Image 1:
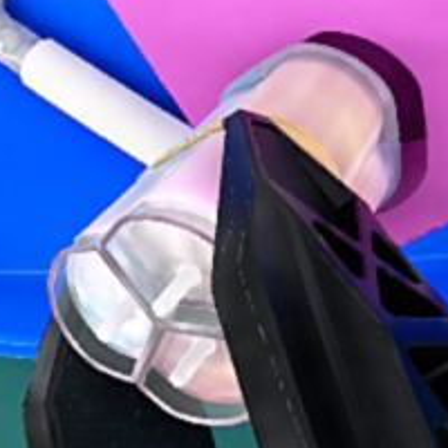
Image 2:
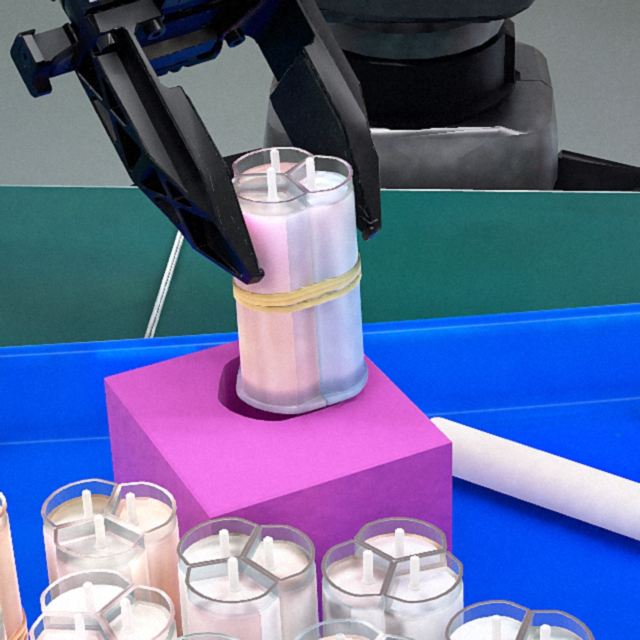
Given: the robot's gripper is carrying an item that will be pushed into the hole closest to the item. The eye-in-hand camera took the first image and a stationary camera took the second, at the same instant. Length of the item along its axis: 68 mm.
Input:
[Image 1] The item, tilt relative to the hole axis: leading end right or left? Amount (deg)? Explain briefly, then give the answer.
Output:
Leading end at (311, 136)
50 mm back along its center line: (203, 272)
If it were straight, that would be at (196, 268)
The difference has a component of 7.5 px right
At about 6.39 px/mm, that's 7.5 / 6.39 = 1.2 mm
Its back end leans asin(1.2 / 50) = 1° that way, so its leading end points left
Answer: Left, 1°
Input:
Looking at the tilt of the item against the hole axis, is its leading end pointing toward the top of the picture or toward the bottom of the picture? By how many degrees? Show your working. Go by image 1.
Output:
Leading end at (311, 136)
50 mm back along its center line: (203, 272)
If it were straight, that would be at (196, 268)
The difference has a component of 2.7 px toward the bottom of the picture
At about 5.72 px/mm, that's 2.7 / 5.72 = 0.5 mm
Its back end leans asin(0.5 / 50) = 1° that way, so its leading end points toward the top of the picture
Answer: Up, 1°
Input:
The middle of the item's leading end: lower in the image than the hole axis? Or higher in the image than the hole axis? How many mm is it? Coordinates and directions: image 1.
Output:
Lower, 2.0 mm
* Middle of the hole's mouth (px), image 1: (335, 128)
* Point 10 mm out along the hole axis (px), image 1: (318, 149)
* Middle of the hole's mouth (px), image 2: (282, 382)
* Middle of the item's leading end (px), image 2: (299, 377)
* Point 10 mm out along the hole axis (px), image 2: (280, 352)
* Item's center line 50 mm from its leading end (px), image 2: (289, 220)
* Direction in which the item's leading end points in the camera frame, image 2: [0.05, 0.86, 0.50]
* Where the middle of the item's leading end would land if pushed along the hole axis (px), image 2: (299, 379)
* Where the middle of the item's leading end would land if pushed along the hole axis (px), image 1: (312, 135)
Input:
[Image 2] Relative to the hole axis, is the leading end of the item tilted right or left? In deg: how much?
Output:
Right, 1°
